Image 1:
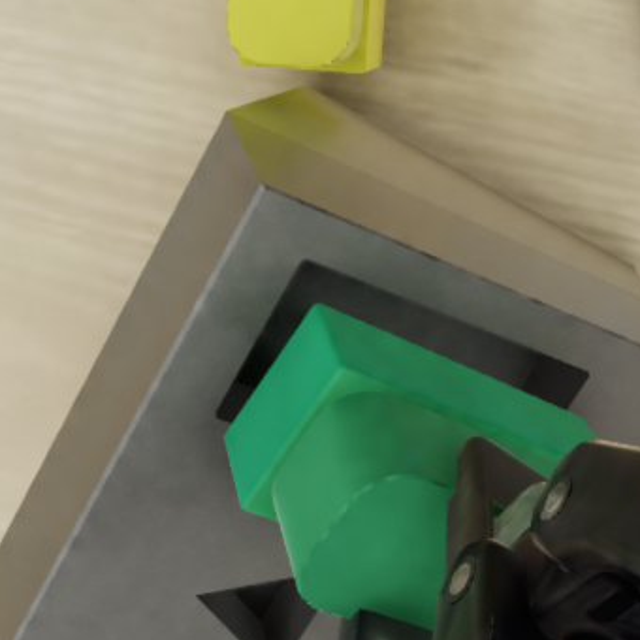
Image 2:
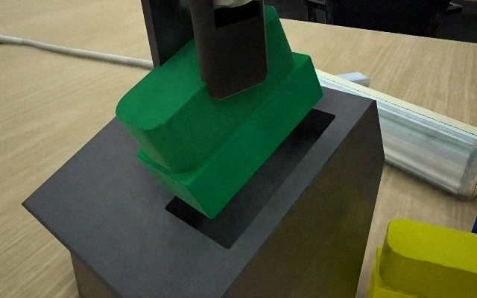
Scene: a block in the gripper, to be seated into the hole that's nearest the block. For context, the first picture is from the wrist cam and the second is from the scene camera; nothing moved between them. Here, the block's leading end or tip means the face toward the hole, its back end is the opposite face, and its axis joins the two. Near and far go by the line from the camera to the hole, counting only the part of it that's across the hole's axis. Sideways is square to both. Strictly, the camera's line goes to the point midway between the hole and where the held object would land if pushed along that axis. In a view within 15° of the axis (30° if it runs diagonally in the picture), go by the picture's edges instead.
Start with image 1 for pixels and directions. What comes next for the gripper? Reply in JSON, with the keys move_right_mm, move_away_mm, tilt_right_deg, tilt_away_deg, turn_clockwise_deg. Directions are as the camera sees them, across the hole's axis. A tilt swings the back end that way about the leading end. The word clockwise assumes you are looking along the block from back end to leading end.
{"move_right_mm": 2.8, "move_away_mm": 0.4, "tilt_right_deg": 2, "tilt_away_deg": -3, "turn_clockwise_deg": -3}
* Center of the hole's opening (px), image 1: (410, 394)
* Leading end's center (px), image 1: (411, 428)
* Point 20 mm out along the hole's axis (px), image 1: (444, 456)
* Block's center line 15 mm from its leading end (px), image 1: (436, 482)
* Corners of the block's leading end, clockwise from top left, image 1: (316, 301), (585, 418), (490, 534), (221, 438)
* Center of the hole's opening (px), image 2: (251, 161)
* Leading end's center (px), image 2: (242, 140)
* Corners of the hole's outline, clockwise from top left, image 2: (268, 94), (337, 115), (228, 250), (163, 208)
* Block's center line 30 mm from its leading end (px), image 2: (208, 79)
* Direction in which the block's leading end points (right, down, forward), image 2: [0.38, 0.65, 0.66]
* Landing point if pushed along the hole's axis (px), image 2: (250, 156)
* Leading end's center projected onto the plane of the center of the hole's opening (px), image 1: (396, 399)
